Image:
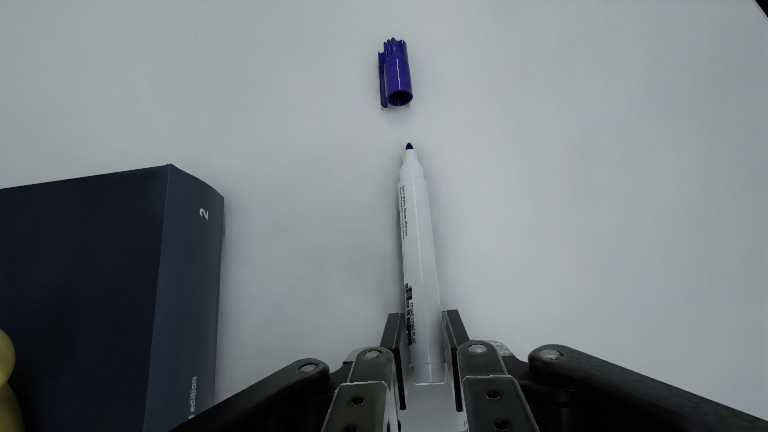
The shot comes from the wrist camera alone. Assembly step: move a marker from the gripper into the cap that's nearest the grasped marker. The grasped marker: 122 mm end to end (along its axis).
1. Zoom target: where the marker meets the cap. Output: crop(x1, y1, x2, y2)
crop(320, 60, 480, 220)
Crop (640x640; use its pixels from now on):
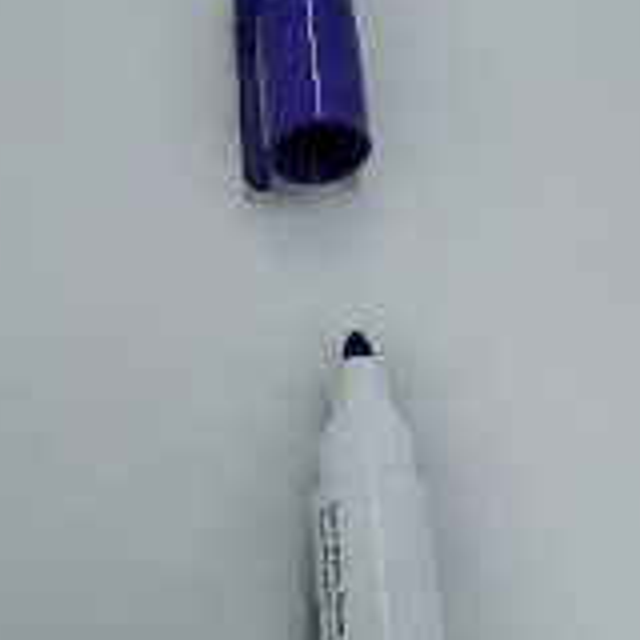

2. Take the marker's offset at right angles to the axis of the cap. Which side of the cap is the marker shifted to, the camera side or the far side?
The far side, 3.3 mm.

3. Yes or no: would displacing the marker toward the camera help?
Yes

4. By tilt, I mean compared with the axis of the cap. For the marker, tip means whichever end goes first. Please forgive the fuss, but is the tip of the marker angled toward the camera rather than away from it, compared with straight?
No

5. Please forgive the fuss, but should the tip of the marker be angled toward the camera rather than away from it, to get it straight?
Yes

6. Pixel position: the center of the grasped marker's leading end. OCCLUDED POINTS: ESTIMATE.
(355, 332)

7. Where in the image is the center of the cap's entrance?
(318, 153)

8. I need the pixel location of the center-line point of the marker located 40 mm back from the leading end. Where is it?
(376, 573)

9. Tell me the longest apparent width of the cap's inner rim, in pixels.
91 px

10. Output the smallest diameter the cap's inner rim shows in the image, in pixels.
57 px

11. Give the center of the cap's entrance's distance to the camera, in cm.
20.5 cm

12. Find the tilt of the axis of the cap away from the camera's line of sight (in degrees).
53 degrees

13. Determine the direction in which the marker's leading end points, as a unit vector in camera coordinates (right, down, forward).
[-0.03, -0.87, 0.49]

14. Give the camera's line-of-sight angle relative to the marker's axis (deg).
49 degrees

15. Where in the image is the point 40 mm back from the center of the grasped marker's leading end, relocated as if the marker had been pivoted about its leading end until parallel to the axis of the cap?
(383, 599)

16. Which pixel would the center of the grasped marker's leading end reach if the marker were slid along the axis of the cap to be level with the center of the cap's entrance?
(338, 165)
